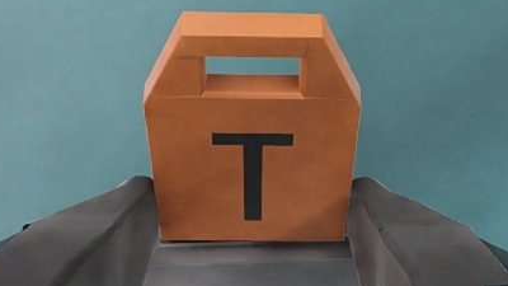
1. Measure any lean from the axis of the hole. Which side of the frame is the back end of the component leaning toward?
Right

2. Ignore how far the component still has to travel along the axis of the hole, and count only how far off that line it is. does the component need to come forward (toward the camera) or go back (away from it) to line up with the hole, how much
back, 2.4 mm

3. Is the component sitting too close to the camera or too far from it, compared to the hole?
Too close

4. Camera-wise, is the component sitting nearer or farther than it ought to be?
nearer
